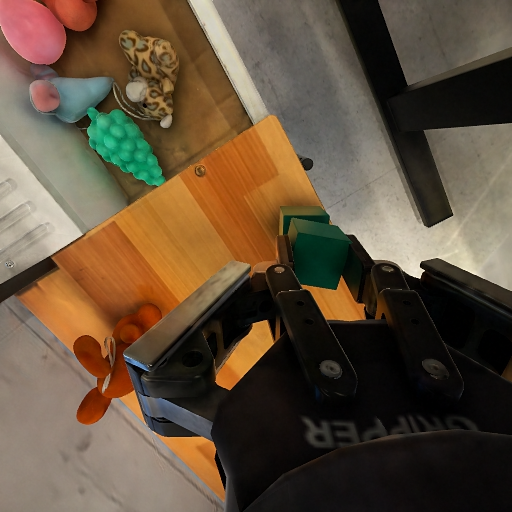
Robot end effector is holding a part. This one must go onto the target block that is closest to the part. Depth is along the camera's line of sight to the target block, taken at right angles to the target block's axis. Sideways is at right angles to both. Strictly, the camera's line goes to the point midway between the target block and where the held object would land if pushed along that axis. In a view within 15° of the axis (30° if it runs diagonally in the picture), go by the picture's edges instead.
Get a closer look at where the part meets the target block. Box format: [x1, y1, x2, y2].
[250, 180, 350, 280]
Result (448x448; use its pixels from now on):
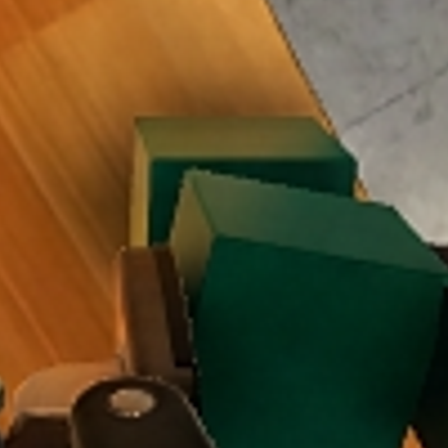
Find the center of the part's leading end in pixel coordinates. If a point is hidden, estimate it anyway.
(263, 285)
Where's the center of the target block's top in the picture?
(248, 260)
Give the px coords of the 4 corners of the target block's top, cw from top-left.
(149, 158), (360, 157), (341, 355), (142, 356)
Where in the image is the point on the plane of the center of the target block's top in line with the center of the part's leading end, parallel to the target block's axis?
(255, 269)
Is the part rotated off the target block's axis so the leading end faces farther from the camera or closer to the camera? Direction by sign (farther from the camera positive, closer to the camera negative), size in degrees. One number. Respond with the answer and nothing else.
-1
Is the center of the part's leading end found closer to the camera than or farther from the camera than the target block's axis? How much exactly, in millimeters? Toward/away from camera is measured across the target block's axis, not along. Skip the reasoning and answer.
farther, 1.8 mm
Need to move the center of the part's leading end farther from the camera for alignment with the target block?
no
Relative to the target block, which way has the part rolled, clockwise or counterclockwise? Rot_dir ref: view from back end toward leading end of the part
clockwise
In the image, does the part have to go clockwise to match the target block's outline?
No.
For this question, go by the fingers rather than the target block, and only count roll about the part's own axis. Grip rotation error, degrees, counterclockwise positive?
-12°
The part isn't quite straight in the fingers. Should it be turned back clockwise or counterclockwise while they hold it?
It should be turned back counterclockwise, 12 degrees.
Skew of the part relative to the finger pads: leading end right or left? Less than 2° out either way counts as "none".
none
